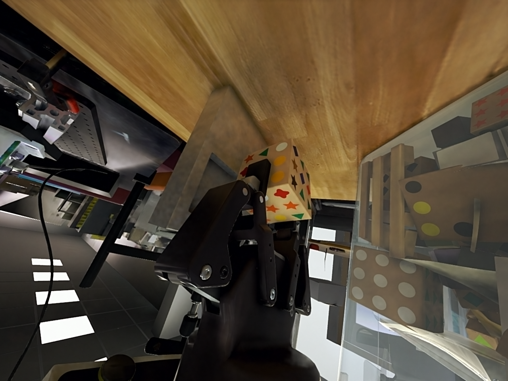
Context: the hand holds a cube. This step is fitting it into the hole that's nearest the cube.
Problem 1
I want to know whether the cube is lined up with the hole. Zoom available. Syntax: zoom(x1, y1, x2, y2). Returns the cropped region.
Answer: zoom(130, 40, 340, 250)
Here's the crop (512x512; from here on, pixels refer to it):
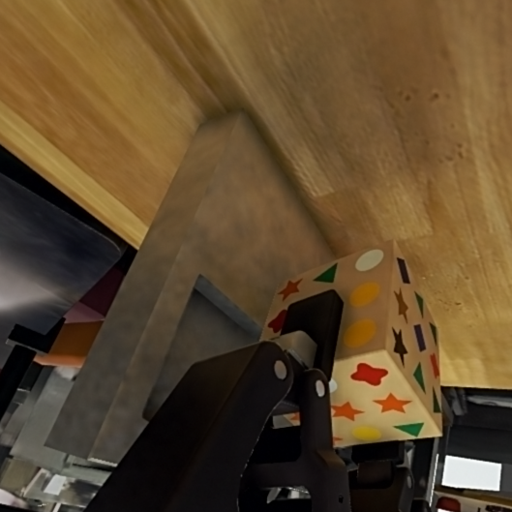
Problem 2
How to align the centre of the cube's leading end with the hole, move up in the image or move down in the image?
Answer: Down
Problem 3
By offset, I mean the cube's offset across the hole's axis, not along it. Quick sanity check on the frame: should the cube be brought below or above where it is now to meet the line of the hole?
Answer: Below
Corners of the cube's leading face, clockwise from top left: [276, 283], [334, 356], [318, 449], [243, 382]
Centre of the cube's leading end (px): [297, 366]
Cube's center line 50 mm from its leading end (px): [400, 342]
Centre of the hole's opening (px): [222, 372]
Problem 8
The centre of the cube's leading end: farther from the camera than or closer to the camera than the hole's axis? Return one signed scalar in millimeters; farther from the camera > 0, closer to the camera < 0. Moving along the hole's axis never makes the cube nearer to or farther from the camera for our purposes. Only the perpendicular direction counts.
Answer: 25.7
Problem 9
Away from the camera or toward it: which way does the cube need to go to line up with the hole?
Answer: toward
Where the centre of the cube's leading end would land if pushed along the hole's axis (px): [259, 364]
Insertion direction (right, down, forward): [-0.85, -0.05, 0.52]
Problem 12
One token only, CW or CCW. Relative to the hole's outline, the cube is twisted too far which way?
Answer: CW
